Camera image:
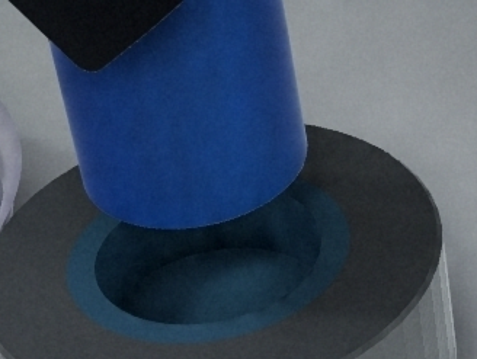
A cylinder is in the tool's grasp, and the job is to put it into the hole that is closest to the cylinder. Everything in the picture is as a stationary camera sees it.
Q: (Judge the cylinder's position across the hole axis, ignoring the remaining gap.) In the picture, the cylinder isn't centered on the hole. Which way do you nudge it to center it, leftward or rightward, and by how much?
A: Leftward, 1 mm

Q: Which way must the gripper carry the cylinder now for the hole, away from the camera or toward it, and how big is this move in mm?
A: Toward the camera, 3 mm.
